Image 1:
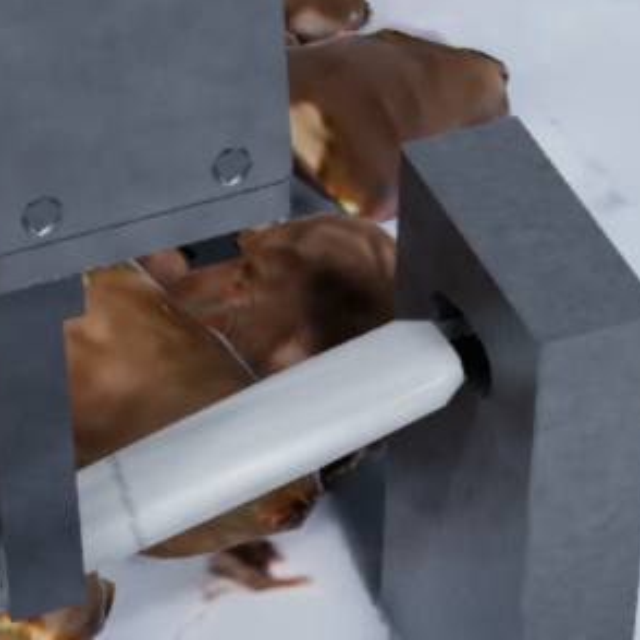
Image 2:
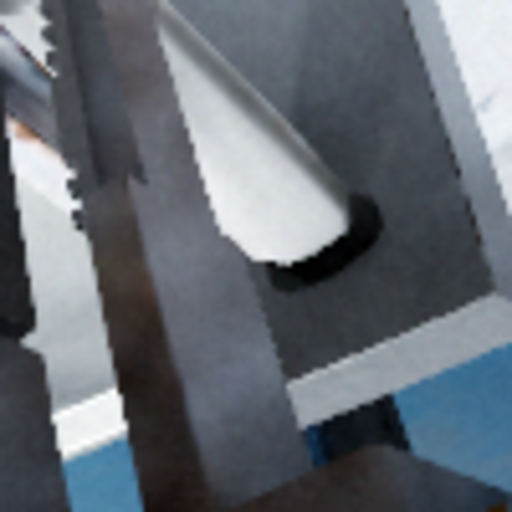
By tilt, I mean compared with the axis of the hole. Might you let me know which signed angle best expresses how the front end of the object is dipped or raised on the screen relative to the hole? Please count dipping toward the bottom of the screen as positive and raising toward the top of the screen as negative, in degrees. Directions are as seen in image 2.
+10.6°
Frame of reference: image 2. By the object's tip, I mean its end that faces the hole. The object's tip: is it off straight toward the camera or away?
Toward, by 11.3°.
